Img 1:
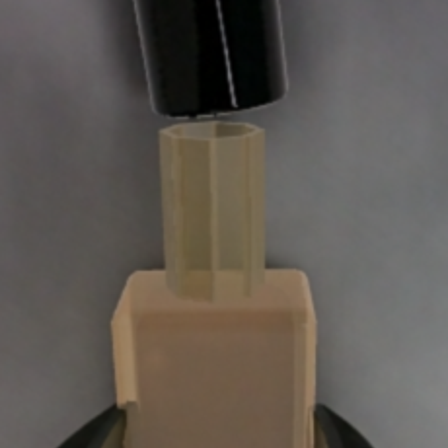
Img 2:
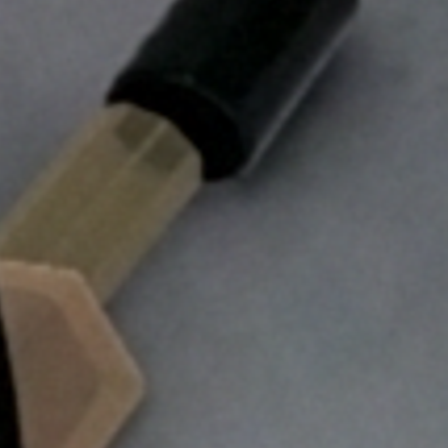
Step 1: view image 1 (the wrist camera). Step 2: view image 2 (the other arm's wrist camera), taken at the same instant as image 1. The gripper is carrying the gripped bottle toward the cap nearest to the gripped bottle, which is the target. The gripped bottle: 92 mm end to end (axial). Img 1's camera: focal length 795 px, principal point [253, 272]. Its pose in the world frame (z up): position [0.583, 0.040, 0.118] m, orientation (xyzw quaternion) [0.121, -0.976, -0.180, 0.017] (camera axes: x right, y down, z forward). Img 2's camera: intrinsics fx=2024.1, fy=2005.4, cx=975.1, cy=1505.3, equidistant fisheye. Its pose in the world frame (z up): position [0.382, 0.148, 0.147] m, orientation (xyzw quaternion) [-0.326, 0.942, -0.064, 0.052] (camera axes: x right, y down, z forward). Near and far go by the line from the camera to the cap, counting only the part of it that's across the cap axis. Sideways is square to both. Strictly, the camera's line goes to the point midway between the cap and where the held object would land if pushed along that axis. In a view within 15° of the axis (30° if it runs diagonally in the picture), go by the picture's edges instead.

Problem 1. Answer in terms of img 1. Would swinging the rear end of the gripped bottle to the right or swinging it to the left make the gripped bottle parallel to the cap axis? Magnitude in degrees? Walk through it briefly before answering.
Leading end at [211, 130]
50 mm back along its center line: [218, 407]
If it were straight, that would be at [251, 404]
The difference has a component of 33.3 px to the left
At about 5.54 px/mm, that's 33.3 / 5.54 = 6.0 mm
Its rear end leans asin(6.0 / 50) = 7° that way, so its leading end points to the right
Final answer: 7° right

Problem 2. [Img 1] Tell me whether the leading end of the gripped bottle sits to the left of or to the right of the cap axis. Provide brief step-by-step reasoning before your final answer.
Leading end at [211, 130], cap at [221, 104]
Gap along the axis ≈ 3.7 mm
Pushed straight in, it lands at [208, 106]
Its miss has a component of 12.7 px to the left
Scale that way ≈ 6.36 px/mm
Offset = 12.7 / 6.36 = 2.0 mm
Final answer: Left
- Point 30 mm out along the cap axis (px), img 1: [245, 281]
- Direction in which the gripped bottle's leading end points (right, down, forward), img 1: [-0.01, -0.94, -0.35]
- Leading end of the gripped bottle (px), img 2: [147, 148]
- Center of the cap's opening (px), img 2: [176, 130]
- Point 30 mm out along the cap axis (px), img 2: [57, 306]
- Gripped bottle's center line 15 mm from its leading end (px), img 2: [76, 233]
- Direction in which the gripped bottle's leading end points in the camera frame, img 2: [0.41, -0.90, 0.13]
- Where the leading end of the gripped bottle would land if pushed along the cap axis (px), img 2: [162, 128]

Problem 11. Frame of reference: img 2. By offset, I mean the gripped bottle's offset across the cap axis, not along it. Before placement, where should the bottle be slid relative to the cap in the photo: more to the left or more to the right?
It should be slid more to the right.

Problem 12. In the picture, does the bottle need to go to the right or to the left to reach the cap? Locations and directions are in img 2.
It needs to go to the right.
